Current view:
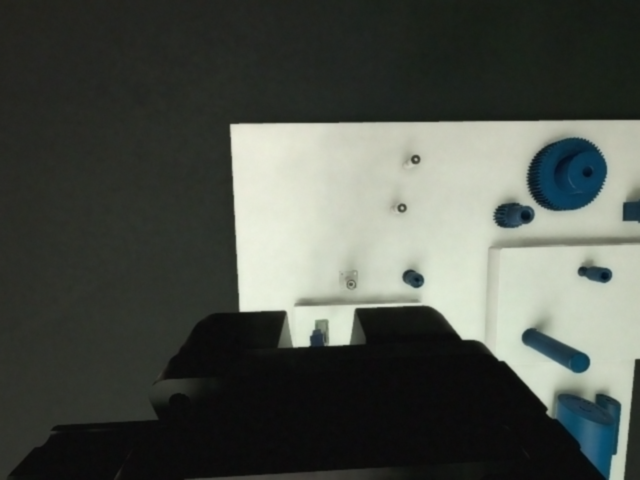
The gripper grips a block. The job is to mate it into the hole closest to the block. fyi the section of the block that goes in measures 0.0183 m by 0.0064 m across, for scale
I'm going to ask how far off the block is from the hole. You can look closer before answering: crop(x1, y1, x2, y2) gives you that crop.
crop(260, 270, 360, 370)
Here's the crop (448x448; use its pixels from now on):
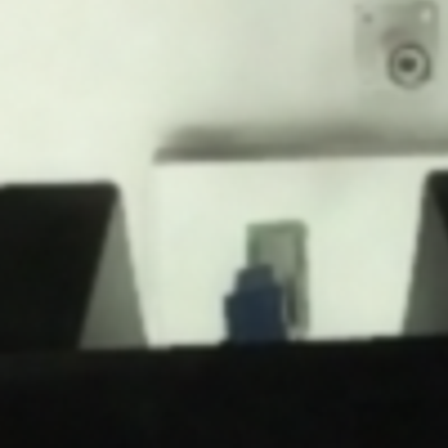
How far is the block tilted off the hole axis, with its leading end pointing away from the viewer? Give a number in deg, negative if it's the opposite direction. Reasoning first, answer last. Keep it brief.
Leading end at [263, 318]
10 mm back along its center line: [264, 352]
If it were straight, that would be at [264, 352]
The difference has a component of 0.9 px toward the viewer
At about 6.04 px/mm, that's 0.9 / 6.04 = 0.1 mm
Its rear end leans asin(0.1 / 10) = 1° that way, so its leading end points away from the viewer
So: 1
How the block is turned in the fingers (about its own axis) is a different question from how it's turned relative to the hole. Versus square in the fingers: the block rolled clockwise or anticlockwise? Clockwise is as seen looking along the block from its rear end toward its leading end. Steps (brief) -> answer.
Across its leading end, its midline runs from [244, 322] to [281, 315]
Square in the fingers, that would run from [244, 319] to [281, 318]
So it's rolled about 8° anticlockwise
So: anticlockwise
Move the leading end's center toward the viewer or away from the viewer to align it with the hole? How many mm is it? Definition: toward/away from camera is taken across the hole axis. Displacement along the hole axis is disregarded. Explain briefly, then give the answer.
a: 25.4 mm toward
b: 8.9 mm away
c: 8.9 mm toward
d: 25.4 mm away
Leading end at [263, 318], hole at [278, 279]
Gap along the axis ≈ 29.8 mm
Pushed straight in, it lands at [259, 237]
Its miss has a component of 42.9 px toward the viewer
Scale that way ≈ 4.83 px/mm
Offset = 42.9 / 4.83 = 8.9 mm
So: b
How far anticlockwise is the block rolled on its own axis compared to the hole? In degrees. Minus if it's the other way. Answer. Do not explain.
9
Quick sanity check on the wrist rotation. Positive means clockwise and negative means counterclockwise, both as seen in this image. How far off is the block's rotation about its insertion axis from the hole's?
-9°
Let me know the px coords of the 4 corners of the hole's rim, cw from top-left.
[258, 233], [296, 232], [297, 325], [260, 326]
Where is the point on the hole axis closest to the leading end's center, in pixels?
[285, 367]
